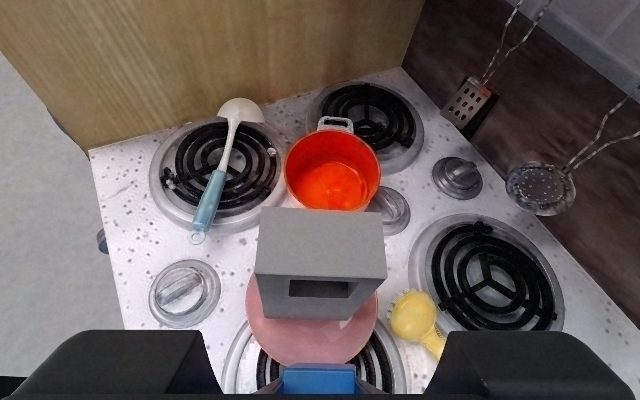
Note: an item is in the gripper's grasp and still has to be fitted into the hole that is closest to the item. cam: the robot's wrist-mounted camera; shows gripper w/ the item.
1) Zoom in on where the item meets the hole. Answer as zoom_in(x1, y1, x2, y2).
zoom_in(210, 200, 410, 400)
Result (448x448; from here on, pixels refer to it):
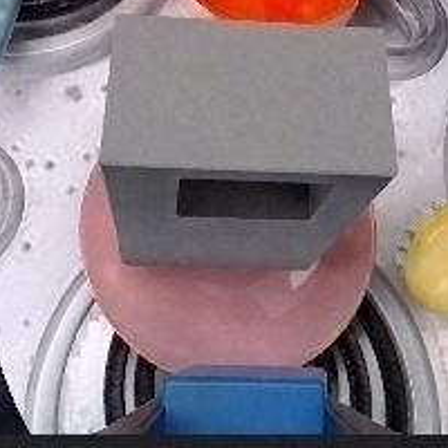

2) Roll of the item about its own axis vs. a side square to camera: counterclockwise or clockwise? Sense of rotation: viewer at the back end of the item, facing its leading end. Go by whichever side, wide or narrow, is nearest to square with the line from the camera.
Counterclockwise

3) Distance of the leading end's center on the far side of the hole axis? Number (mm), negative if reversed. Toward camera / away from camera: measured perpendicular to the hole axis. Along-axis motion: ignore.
-3.6

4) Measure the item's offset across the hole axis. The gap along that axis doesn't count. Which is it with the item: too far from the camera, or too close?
Too close to the camera, 3.6 mm.

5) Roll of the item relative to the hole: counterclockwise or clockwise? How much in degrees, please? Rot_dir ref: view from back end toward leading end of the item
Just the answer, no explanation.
Counterclockwise, 12.0 degrees

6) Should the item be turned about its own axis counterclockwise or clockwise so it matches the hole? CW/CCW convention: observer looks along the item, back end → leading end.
Clockwise

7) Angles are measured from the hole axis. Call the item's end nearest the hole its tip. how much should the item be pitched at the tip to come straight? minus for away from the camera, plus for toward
-8.1°

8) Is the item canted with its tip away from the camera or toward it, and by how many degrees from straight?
Tip toward the camera, 8.1°
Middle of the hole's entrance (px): (249, 201)
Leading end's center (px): (250, 370)
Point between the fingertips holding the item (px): (238, 415)
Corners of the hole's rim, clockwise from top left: (179, 178), (335, 183), (308, 220), (176, 216)
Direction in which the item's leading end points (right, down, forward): [0.01, -0.92, 0.38]
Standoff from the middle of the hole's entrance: 35.0 mm
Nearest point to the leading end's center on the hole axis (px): (249, 372)
